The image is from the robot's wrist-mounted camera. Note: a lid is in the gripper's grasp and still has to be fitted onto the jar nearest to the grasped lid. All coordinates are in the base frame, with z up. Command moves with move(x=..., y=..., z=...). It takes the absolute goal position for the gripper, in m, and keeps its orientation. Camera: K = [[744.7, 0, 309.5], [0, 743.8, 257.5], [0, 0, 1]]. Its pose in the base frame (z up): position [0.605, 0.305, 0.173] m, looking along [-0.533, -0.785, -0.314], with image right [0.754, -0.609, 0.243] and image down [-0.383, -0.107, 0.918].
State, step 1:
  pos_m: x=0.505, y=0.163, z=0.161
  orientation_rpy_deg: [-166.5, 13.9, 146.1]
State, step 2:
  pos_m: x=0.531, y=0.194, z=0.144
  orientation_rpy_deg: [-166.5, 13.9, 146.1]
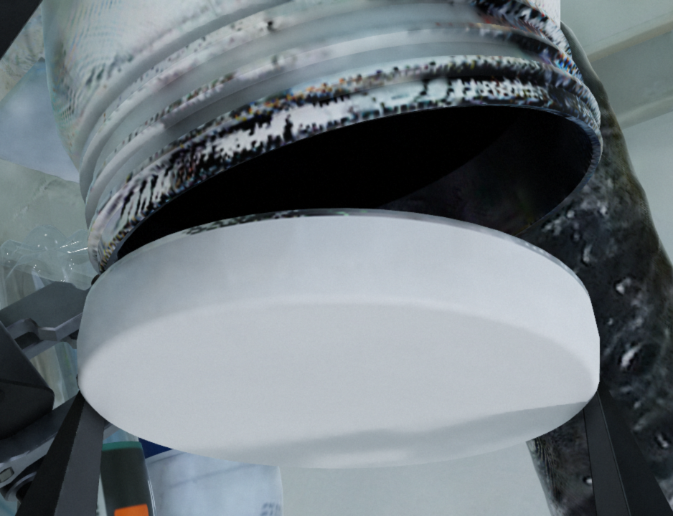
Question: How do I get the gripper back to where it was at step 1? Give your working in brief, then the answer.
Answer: Now at x=0.531, y=0.194, z=0.144
Move by x=-0.026, y=-0.031, z=0.017
x: 0.531 - 0.026 = 0.505
y: 0.194 - 0.031 = 0.163
z: 0.144 + 0.017 = 0.161
So: move(x=0.505, y=0.163, z=0.161)

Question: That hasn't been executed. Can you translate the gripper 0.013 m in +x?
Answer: move(x=0.544, y=0.194, z=0.144)

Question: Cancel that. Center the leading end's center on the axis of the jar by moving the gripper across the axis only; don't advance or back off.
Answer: move(x=0.543, y=0.199, z=0.144)
